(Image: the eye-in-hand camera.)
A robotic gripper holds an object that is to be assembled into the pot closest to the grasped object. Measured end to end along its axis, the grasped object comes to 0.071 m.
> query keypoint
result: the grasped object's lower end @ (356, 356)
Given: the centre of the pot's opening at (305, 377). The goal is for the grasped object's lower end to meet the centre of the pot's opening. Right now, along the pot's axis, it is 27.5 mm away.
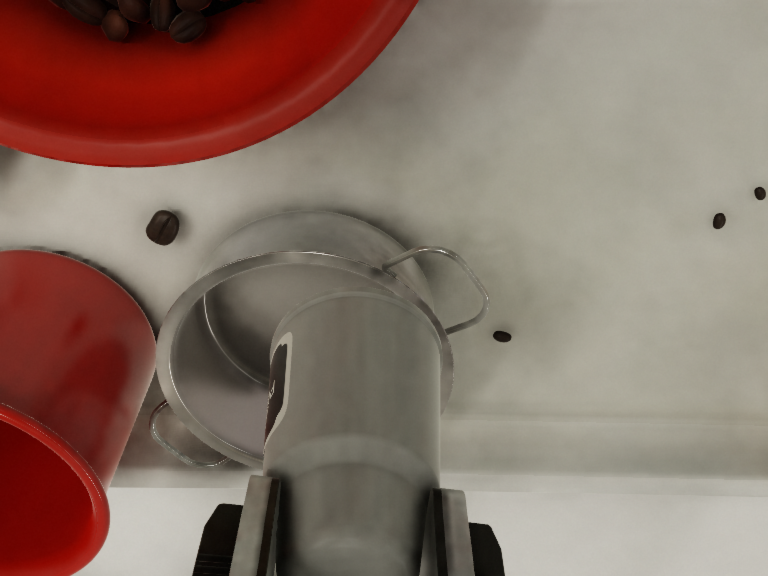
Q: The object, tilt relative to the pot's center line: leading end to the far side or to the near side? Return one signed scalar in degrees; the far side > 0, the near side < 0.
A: 1

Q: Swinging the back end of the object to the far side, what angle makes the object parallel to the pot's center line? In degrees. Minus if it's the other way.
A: 1

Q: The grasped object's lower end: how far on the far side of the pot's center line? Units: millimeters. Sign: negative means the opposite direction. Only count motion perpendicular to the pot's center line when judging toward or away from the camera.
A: -34.2

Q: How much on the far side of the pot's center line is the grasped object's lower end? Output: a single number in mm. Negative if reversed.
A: -34.2
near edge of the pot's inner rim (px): (313, 263)
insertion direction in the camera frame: [0.00, -0.57, 0.82]
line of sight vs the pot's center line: 42°
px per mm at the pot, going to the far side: 2.3
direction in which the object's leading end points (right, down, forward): [-0.01, -0.55, 0.83]
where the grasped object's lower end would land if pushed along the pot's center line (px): (359, 298)
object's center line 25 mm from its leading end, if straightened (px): (353, 421)
